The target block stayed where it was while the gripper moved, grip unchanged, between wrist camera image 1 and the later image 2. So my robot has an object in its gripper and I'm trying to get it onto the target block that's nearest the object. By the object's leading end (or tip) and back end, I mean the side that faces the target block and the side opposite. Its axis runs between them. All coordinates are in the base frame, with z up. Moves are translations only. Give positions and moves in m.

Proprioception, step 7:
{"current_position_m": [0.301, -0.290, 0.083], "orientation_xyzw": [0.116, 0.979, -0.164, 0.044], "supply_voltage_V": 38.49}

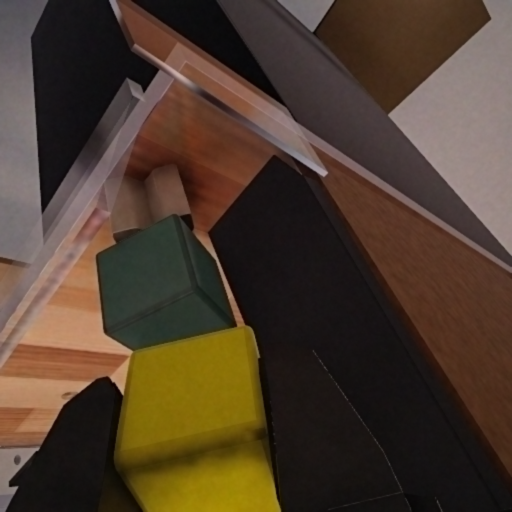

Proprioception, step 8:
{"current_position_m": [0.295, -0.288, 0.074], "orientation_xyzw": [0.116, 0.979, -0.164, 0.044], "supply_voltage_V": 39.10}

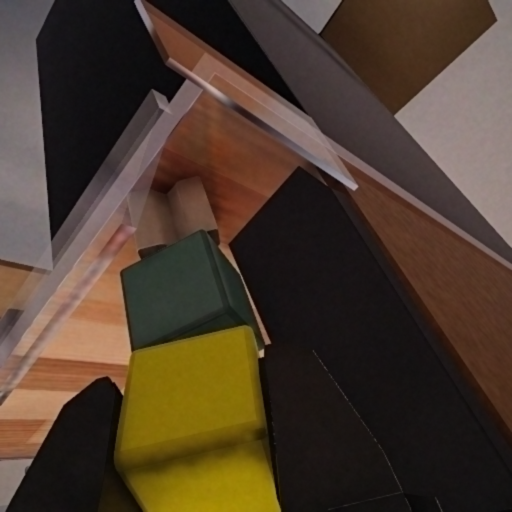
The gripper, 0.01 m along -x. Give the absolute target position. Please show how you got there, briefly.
Now at [0.295, -0.288, 0.074]
Move by [-0.010, 0.000, 0.000]
x: 0.295 - 0.010 = 0.285
y: -0.288 + 0.000 = -0.288
z: 0.074 + 0.000 = 0.074
Answer: [0.285, -0.288, 0.074]
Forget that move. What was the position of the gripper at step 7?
[0.301, -0.290, 0.083]
